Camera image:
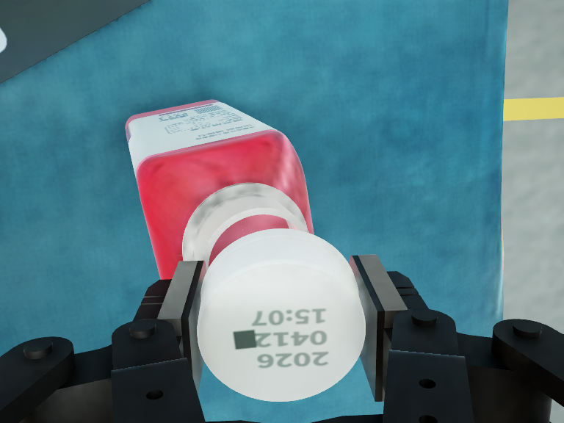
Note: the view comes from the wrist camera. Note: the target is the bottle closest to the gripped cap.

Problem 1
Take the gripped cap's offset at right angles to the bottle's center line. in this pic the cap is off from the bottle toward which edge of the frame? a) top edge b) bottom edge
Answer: b
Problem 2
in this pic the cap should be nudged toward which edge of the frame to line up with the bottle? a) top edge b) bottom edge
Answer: a
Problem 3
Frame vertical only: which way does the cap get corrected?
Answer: Toward the top
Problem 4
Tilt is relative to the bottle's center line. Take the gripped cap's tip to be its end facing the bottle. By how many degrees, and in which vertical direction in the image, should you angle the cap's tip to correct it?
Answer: 8° down
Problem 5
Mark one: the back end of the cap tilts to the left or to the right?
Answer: left
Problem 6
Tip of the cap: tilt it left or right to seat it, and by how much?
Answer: Left by 14°
